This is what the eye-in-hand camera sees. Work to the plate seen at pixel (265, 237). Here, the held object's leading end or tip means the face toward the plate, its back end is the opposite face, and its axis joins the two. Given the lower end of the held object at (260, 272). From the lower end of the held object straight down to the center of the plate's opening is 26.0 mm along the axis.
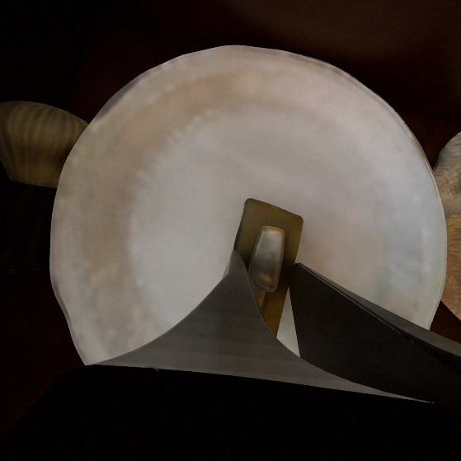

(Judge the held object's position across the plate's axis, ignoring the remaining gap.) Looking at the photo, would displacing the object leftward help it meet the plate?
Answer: No
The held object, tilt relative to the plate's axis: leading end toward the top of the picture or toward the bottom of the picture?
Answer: up
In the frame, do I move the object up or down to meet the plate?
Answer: up
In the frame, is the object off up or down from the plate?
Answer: down
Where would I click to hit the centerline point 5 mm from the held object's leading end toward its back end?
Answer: (262, 276)
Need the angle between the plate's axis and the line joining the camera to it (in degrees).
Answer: 9 deg
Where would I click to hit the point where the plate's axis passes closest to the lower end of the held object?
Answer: (272, 240)
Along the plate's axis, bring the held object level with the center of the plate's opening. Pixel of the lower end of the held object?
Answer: (255, 263)
